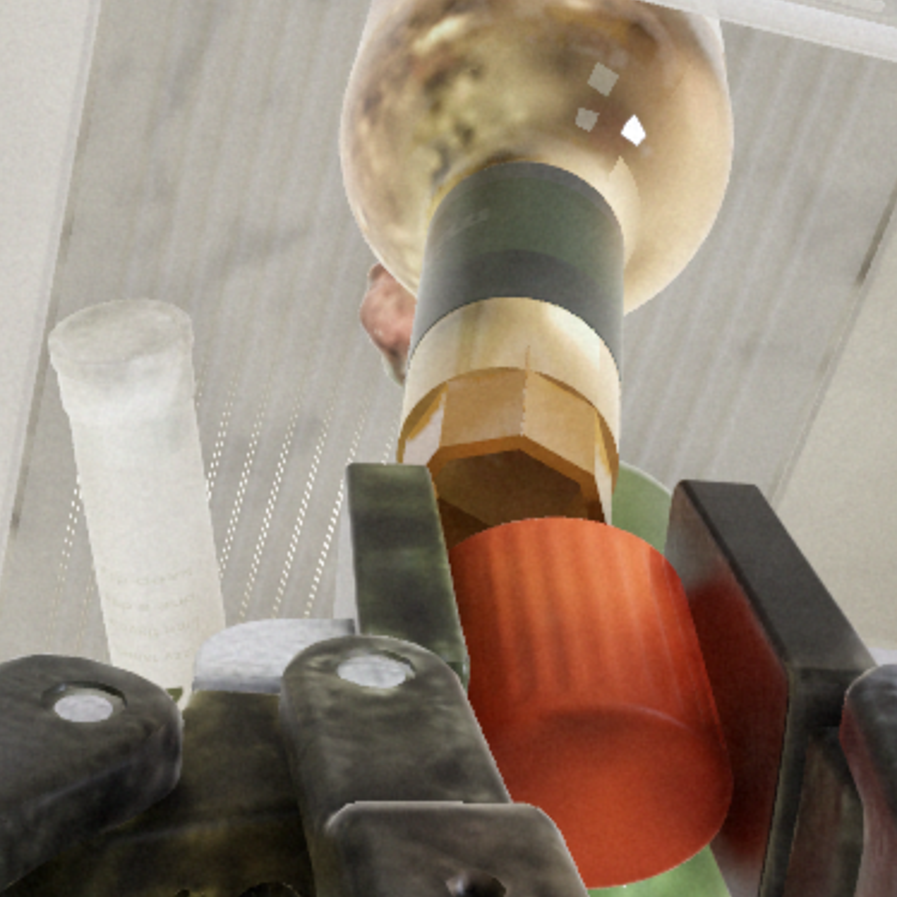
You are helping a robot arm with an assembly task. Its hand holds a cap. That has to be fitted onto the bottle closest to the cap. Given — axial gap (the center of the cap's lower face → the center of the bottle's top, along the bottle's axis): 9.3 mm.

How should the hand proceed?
Tilt the cap's rear end 9 degrees left and 10 degrees towards the camera, pivoting on its leading end. Move the cap 4 mm left and 2 mm towards the camera. Then slide it straight on.
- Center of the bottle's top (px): (501, 525)
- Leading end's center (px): (547, 613)
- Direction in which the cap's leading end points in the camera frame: [0.02, -0.62, 0.78]
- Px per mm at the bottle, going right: 11.6
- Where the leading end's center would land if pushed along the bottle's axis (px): (550, 551)
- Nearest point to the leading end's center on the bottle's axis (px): (496, 587)
